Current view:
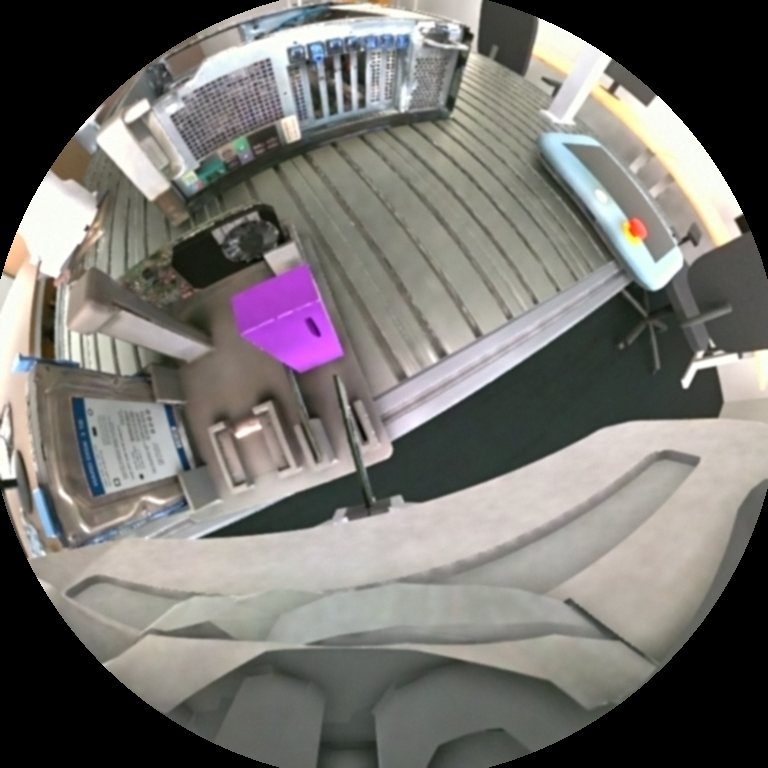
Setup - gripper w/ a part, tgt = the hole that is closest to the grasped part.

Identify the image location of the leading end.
(338, 380)
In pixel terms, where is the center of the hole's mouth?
(313, 328)
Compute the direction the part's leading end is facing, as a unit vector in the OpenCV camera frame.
[-0.25, -0.96, 0.13]
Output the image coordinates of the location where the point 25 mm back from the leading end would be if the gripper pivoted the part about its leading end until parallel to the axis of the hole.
(358, 428)
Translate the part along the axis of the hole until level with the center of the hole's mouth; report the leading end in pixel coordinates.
(318, 324)
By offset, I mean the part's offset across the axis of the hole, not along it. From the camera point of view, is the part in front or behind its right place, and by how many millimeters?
In front, 3.1 mm
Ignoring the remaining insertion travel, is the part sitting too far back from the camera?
No.
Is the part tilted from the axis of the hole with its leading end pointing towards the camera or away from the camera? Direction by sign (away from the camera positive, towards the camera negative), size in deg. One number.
2
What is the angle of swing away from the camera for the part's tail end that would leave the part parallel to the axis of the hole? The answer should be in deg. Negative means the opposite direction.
2
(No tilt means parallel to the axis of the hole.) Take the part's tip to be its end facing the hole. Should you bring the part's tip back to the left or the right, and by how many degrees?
The left, 8°
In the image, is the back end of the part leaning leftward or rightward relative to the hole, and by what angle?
Leftward, 8°
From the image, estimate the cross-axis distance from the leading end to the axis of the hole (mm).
4.3
